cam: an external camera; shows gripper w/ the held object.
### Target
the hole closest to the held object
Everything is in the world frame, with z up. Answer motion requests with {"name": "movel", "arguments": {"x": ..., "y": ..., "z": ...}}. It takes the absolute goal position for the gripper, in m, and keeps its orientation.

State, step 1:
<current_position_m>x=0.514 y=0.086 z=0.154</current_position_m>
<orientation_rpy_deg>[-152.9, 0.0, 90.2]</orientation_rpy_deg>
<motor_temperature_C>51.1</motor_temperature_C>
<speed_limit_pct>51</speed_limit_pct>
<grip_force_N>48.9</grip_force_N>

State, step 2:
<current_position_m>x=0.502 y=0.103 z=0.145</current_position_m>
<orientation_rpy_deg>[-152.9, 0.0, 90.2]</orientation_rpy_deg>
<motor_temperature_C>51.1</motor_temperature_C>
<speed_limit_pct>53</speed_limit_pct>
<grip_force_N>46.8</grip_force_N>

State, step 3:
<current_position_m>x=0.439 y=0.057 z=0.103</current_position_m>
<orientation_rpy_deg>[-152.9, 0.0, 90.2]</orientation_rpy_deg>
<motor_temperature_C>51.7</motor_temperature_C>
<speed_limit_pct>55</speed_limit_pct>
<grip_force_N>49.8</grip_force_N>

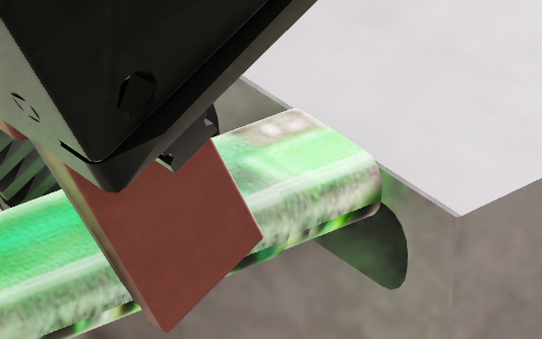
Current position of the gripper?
x=0.439 y=0.057 z=0.103

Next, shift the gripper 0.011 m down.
{"name": "movel", "arguments": {"x": 0.439, "y": 0.057, "z": 0.092}}

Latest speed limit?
55%
